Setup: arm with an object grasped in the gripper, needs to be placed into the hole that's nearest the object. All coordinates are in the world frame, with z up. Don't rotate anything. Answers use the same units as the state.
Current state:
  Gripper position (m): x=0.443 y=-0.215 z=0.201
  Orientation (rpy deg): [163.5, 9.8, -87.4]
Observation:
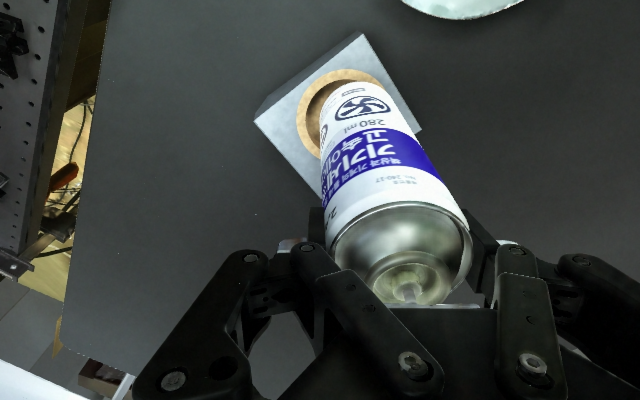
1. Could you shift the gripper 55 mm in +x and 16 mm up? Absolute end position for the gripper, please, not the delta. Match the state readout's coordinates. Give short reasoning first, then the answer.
Now at x=0.443 y=-0.215 z=0.201
Move by x=0.055 y=0.000 z=0.016
x: 0.443 + 0.055 = 0.498
y: -0.215 + 0.000 = -0.215
z: 0.201 + 0.016 = 0.217
Answer: x=0.498 y=-0.215 z=0.217

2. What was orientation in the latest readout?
[163.5, 9.8, -87.4]
